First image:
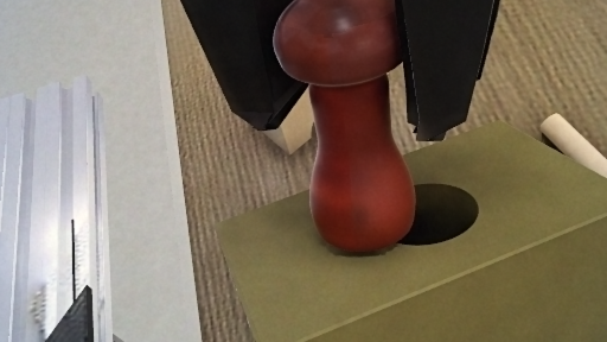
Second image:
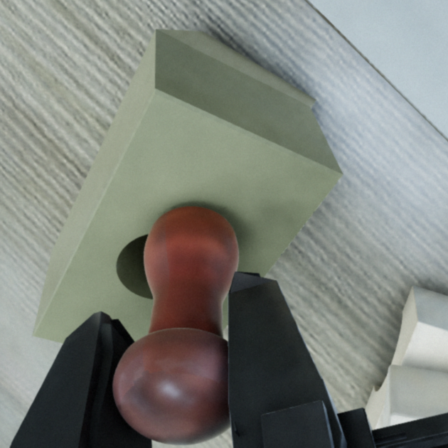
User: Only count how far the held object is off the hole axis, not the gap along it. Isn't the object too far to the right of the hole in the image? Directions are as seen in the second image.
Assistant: Yes

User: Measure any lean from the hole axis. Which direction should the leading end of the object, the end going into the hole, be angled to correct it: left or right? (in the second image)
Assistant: left

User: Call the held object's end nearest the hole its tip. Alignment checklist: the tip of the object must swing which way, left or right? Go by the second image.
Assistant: left

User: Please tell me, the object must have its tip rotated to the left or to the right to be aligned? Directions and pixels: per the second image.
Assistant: To the left.

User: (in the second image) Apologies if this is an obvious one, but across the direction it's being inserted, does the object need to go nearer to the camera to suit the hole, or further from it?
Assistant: further

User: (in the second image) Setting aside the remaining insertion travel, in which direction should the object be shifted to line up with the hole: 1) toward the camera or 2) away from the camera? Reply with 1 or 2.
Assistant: 2

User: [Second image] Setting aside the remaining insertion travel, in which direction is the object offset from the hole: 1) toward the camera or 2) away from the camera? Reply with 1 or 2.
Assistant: 1
